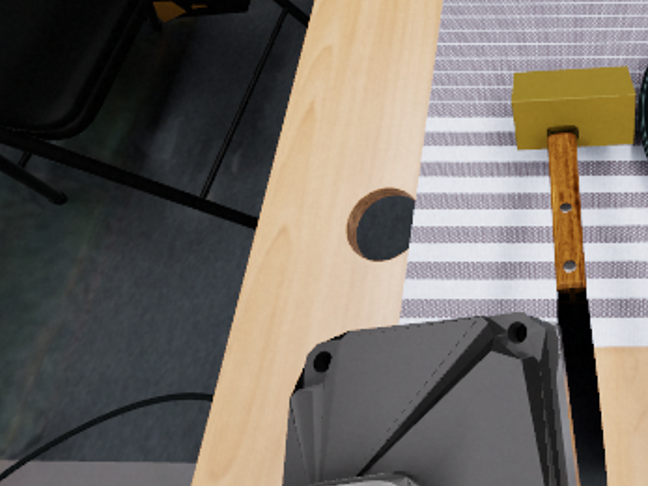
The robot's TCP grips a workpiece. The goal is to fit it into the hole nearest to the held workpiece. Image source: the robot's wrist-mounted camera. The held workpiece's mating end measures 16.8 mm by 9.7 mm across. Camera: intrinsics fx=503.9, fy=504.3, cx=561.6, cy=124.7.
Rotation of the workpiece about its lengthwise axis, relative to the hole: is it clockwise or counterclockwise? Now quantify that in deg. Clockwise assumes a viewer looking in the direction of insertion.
3° counterclockwise
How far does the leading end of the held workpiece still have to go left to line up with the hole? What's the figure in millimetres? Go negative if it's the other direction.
-0.9
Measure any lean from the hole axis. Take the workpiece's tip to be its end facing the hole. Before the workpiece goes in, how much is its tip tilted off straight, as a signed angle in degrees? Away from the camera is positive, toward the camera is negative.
-7°
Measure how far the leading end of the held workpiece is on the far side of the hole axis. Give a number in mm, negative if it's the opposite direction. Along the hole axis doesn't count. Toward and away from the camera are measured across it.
-6.4
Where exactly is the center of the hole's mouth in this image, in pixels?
(562, 134)
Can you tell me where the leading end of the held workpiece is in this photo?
(561, 137)
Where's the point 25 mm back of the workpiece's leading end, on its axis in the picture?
(563, 167)
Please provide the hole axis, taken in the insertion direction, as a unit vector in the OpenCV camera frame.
[-0.03, -0.57, 0.82]
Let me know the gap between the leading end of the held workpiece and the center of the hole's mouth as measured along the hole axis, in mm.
11.5
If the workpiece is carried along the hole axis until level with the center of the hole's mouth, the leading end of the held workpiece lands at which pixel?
(560, 125)
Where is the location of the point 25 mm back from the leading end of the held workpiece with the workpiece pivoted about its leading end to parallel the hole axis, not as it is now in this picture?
(562, 163)
